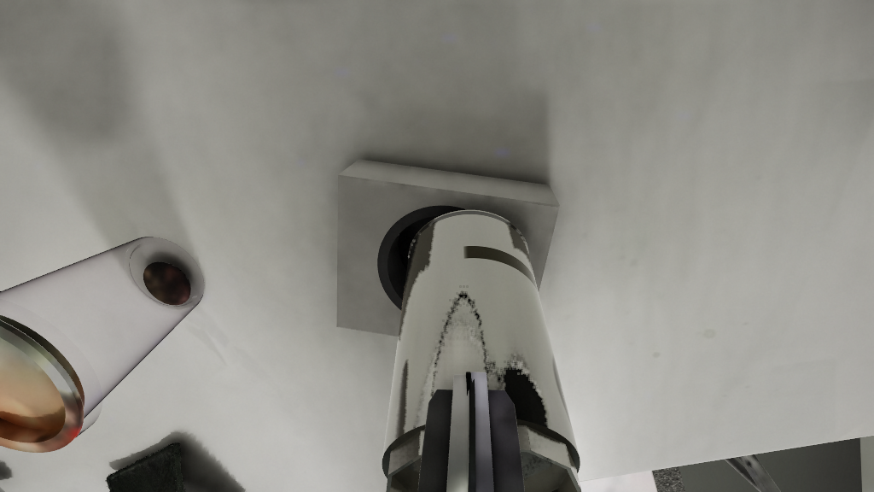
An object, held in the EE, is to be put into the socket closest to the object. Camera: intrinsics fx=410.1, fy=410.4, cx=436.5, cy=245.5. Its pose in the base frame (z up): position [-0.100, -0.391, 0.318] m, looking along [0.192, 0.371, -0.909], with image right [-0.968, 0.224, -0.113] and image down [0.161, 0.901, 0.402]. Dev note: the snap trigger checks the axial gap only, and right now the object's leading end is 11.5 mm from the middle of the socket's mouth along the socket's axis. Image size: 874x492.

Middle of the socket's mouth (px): (443, 270)
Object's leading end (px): (468, 261)
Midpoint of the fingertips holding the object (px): (473, 391)
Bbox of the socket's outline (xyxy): [387, 216, 502, 319]
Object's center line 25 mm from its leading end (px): (469, 289)
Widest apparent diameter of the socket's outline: 115 px
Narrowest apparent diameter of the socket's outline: 102 px
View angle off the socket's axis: 28°
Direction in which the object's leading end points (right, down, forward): [0.03, -0.60, 0.80]
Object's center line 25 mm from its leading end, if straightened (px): (466, 280)
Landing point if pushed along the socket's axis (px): (468, 253)
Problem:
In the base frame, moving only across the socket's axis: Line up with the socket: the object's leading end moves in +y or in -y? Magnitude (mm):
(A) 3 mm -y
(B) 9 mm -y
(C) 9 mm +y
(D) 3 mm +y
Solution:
C
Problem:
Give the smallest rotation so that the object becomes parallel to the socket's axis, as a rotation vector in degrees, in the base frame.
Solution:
[14, 2, 0]
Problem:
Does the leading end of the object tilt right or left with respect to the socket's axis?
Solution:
Left
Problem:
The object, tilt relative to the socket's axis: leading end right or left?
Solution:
Left
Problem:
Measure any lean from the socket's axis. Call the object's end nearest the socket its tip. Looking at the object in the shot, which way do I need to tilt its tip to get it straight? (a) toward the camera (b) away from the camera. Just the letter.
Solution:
b
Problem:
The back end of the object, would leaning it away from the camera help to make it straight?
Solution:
No
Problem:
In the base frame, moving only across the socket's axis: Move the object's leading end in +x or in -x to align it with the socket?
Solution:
+x
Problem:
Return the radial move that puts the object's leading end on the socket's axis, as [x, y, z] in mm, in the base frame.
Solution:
[18.3, 9.2, 0.0]
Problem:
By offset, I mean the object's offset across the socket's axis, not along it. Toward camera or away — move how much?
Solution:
15 mm away from the camera.
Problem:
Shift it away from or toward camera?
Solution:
Away
